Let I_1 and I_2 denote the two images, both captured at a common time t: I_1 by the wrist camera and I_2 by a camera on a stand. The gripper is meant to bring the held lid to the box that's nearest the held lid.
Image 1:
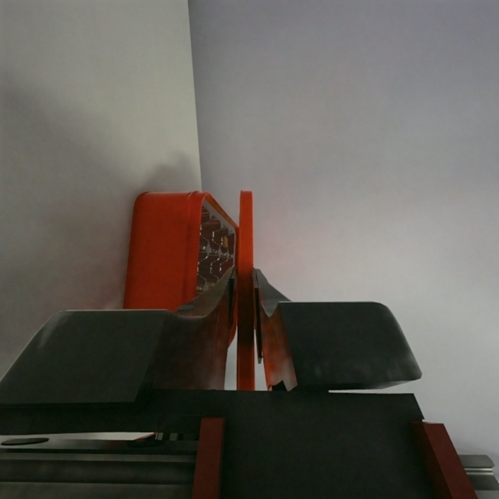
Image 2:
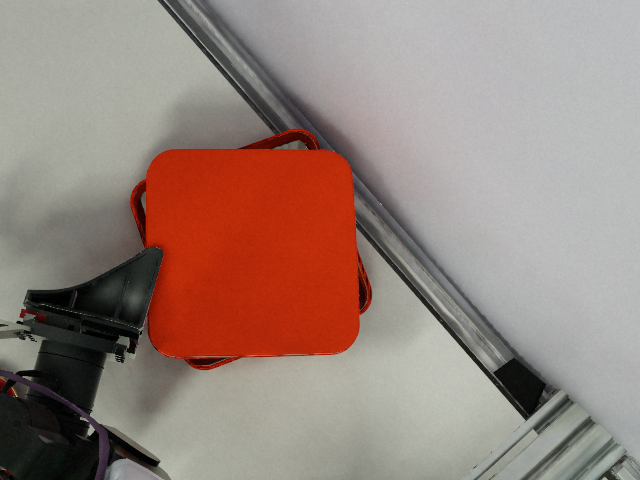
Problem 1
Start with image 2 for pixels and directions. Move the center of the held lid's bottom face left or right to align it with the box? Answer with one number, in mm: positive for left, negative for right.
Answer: 1.0

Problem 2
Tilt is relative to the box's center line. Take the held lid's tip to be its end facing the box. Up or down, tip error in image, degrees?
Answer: Down 5°

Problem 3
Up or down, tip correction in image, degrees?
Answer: Up 5°

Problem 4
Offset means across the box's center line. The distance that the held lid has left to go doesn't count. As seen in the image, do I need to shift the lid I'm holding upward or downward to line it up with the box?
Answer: upward

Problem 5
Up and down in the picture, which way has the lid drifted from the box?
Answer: Down

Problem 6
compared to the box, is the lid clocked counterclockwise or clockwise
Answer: clockwise

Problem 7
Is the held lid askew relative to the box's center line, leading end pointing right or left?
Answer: Left
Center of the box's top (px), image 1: (225, 285)
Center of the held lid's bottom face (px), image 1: (243, 293)
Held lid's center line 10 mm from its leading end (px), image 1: (251, 293)
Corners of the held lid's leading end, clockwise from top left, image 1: (240, 177), (246, 252), (245, 367), (233, 434)
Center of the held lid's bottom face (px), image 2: (252, 252)
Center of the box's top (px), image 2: (251, 246)
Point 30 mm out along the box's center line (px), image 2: (251, 243)
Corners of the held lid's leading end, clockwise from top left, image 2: (144, 150), (351, 151), (361, 354), (147, 360)
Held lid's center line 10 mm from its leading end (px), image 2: (253, 250)
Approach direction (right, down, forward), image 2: [-0.06, 0.11, 0.99]
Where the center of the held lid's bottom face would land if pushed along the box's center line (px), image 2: (252, 254)
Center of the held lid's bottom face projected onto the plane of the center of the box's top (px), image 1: (224, 292)
